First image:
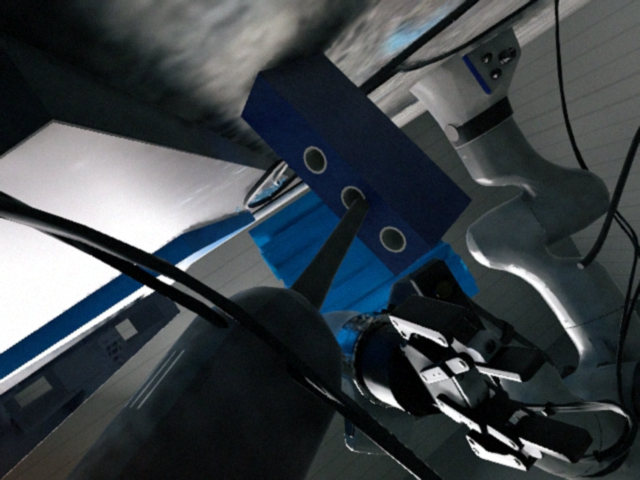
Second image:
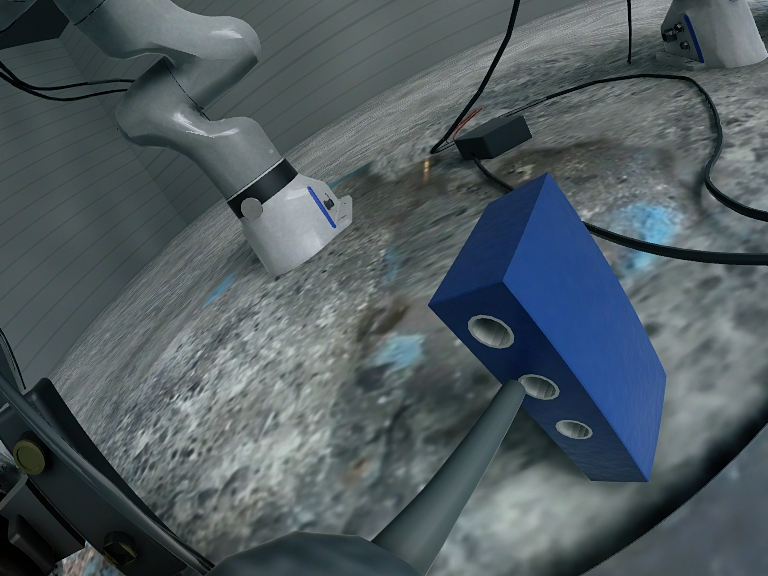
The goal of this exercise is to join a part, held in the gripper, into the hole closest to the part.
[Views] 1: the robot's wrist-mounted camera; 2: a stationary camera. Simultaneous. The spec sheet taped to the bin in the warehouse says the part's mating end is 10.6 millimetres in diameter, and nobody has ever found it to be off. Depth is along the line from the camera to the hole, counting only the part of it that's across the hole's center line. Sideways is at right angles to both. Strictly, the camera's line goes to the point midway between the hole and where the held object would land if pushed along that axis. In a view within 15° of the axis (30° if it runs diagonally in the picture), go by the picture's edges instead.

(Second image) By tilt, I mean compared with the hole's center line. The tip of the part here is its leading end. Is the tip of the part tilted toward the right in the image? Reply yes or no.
yes
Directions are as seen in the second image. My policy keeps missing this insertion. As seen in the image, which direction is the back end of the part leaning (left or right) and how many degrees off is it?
Left, 6 degrees
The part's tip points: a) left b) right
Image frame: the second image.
b
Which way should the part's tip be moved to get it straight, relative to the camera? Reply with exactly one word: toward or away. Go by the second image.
toward
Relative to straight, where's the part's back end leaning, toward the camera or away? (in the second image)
It's leaning toward the camera.
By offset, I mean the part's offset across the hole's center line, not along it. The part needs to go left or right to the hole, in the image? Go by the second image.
Right
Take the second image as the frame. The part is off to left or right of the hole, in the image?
Left
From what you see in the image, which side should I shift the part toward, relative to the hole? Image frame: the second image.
The right
